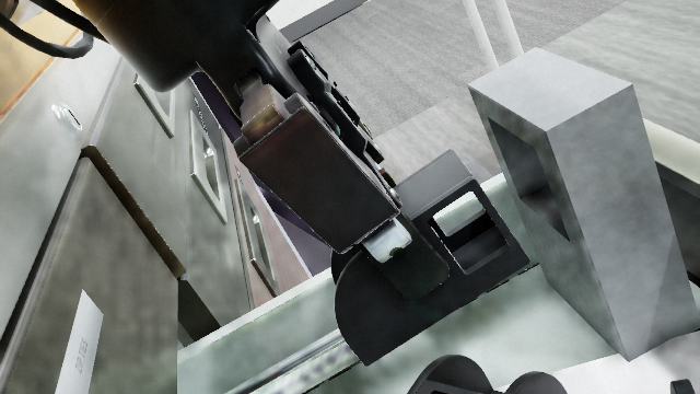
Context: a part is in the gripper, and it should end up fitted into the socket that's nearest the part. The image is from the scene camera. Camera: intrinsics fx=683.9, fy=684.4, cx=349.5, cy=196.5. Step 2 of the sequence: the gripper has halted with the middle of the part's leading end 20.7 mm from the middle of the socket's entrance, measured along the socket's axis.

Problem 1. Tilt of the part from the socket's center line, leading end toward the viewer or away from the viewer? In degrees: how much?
Toward, 10°
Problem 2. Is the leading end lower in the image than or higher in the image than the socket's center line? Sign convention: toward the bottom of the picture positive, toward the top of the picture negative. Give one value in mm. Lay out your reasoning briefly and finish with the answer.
Leading end at x=490, y=201, socket at x=527, y=176
Gap along the axis ≈ 20.7 mm
Pushed straight in, it lands at x=532, y=178
Its miss has a component of 3.9 px toward the bottom of the picture
Scale that way ≈ 2.32 px/mm
Offset = 3.9 / 2.32 = 1.7 mm
Final answer: +1.7
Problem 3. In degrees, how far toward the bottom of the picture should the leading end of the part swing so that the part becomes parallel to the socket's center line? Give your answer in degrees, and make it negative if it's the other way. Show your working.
Leading end at x=490, y=201
50 mm back along its center line: x=393, y=265
If it were straight, that would be at x=387, y=257
The difference has a component of 9.5 px toward the bottom of the picture
At about 2.33 px/mm, that's 9.5 / 2.33 = 4.1 mm
Its tail end leans asin(4.1 / 50) = 5° that way, so its leading end points toward the top of the picture
Final answer: +5
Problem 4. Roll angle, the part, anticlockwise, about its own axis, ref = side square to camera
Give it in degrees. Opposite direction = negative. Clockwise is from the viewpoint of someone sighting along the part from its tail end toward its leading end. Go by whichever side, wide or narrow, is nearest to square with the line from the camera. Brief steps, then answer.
Across its leading end, its midline runs from x=462, y=160 to x=516, y=240
Square to the camera, that would run from x=460, y=158 to x=520, y=246
So it's rolled about 25° clockwise
Final answer: -25
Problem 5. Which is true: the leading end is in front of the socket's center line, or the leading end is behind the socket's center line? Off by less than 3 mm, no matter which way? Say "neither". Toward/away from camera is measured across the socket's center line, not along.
In front
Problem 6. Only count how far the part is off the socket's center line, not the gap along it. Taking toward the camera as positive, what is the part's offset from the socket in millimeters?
6.1 mm
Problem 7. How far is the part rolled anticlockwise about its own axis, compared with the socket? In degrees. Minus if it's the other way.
+7
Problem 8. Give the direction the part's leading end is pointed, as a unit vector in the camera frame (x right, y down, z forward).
[0.82, -0.56, -0.15]
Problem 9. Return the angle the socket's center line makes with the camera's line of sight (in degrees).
76°
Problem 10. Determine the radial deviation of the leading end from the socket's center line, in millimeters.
6.3 mm
